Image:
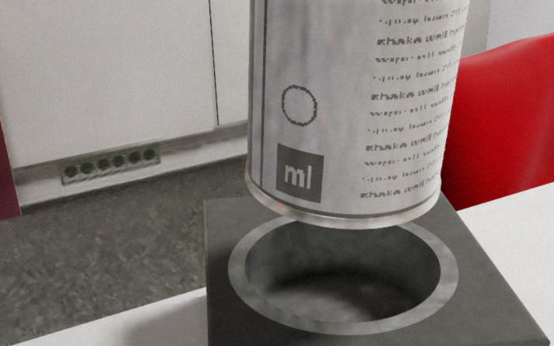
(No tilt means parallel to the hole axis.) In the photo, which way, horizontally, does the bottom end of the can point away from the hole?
Left
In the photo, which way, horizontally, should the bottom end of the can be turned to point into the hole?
Right
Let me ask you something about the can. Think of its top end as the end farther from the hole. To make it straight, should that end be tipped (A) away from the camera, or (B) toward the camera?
A
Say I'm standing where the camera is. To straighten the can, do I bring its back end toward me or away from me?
Away
